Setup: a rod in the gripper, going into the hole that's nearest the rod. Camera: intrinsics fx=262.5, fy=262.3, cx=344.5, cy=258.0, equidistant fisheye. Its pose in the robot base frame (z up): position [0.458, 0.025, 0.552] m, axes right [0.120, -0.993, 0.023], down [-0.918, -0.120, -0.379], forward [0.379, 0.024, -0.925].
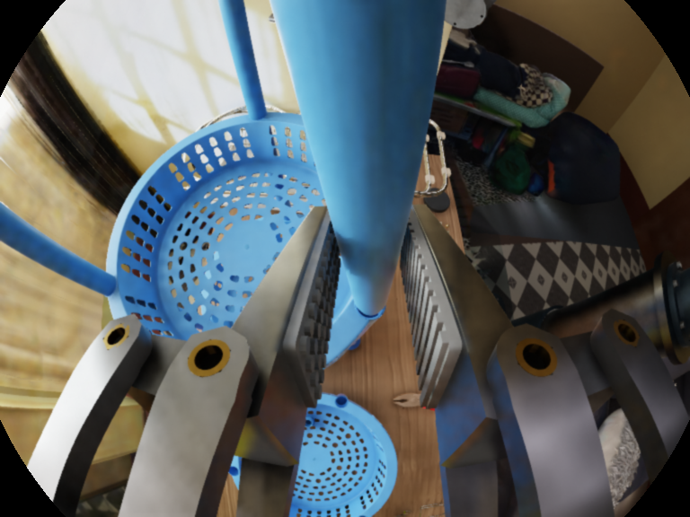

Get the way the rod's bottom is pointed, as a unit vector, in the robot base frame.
[0.02, -0.12, -0.99]

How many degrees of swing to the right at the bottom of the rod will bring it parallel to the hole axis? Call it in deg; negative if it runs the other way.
-7

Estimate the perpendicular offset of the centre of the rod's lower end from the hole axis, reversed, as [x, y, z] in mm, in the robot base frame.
[0.4, -0.1, 0.0]

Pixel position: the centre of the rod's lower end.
[370, 303]

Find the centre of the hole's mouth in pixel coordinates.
[370, 304]

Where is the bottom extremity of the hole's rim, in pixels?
[370, 317]

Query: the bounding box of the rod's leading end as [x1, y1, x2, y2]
[358, 291, 383, 315]

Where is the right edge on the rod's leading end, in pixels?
[383, 303]

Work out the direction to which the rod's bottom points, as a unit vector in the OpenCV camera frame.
[0.09, 0.38, 0.92]

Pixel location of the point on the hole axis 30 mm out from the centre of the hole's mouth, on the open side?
[376, 293]

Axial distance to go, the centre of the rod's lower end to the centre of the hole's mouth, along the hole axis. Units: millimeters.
Can't tell exactly when looking along the axis: roughly 0 to 18 mm. A look from the side would help.

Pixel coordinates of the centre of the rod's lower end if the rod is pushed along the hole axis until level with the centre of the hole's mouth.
[370, 304]

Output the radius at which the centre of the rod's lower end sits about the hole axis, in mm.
0.4
